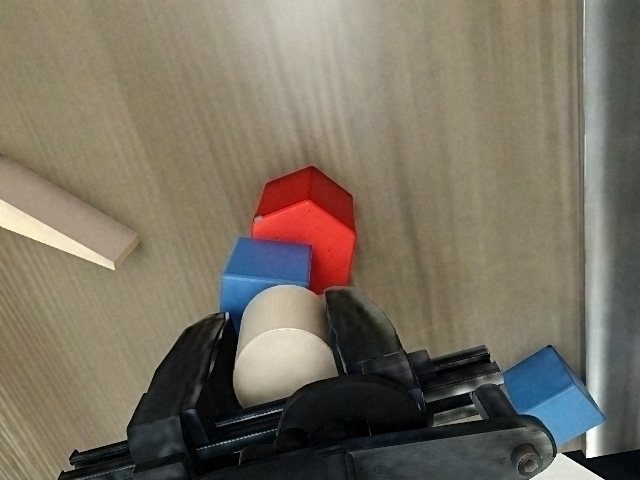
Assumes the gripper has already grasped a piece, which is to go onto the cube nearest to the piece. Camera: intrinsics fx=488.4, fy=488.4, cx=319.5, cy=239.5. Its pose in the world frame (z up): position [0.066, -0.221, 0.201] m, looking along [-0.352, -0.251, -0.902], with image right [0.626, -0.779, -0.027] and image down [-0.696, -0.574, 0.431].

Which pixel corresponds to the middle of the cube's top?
(261, 319)

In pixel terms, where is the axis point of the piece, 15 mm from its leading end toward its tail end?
(285, 351)

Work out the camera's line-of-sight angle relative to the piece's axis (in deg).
28°

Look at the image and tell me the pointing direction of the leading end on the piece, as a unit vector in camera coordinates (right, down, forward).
[-0.06, -0.31, 0.95]

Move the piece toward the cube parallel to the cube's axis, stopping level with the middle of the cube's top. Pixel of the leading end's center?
(286, 321)

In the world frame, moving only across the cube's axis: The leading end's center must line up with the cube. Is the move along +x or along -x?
-x

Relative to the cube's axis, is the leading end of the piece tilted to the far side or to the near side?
Far side

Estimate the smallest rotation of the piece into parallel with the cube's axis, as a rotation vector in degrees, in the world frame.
[1, -9, 0]

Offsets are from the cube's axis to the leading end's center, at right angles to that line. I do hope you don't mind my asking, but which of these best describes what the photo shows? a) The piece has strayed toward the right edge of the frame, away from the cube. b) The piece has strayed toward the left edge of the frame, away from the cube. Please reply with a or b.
a

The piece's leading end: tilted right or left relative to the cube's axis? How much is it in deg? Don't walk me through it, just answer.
Left, 4°

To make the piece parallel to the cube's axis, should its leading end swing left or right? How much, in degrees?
Right, 4°

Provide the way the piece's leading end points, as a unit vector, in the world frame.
[-0.15, -0.01, -0.99]
